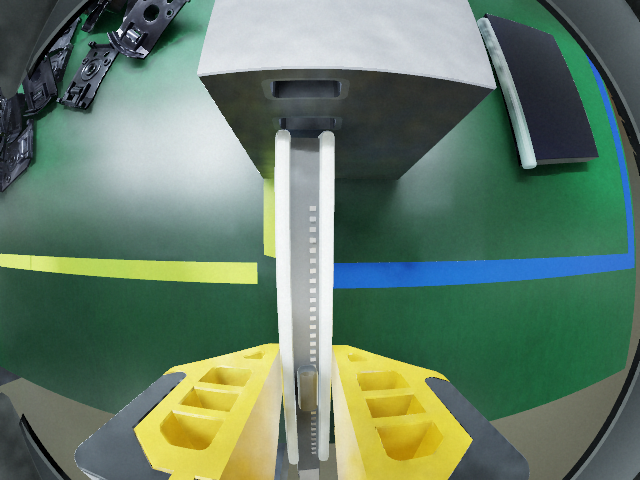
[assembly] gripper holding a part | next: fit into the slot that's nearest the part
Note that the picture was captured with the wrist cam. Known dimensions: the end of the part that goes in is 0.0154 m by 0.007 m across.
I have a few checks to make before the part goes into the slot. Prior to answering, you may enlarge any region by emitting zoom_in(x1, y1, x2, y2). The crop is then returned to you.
zoom_in(140, 20, 460, 340)
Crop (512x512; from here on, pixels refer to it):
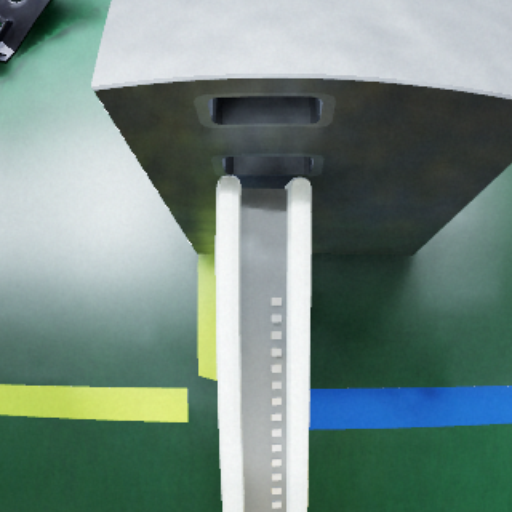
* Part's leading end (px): x=263, y=178
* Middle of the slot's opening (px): x=267, y=165
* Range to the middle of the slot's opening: 8.7 cm
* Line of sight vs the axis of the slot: 64°
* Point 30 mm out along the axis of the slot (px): x=266, y=331
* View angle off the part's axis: 79°
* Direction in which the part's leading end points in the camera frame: [0.00, -0.99, -0.17]
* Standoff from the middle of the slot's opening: 0.005 m
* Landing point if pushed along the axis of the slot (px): x=263, y=153
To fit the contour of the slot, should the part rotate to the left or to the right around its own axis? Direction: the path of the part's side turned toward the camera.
Left
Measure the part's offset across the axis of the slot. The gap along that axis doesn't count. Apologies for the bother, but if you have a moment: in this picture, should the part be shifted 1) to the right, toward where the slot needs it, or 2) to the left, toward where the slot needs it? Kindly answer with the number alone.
1
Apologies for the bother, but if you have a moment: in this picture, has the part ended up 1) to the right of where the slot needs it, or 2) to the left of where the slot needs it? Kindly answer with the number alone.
2
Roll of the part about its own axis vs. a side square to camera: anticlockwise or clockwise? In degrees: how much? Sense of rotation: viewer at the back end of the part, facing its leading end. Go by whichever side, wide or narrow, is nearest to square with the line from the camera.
7° clockwise
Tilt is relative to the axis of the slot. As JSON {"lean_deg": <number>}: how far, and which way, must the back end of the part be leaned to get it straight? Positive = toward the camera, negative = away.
{"lean_deg": 13}
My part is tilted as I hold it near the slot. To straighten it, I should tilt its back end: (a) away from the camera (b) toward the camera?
b
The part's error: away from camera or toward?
Toward the camera.
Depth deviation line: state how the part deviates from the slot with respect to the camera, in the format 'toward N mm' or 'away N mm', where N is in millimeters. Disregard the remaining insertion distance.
toward 5 mm
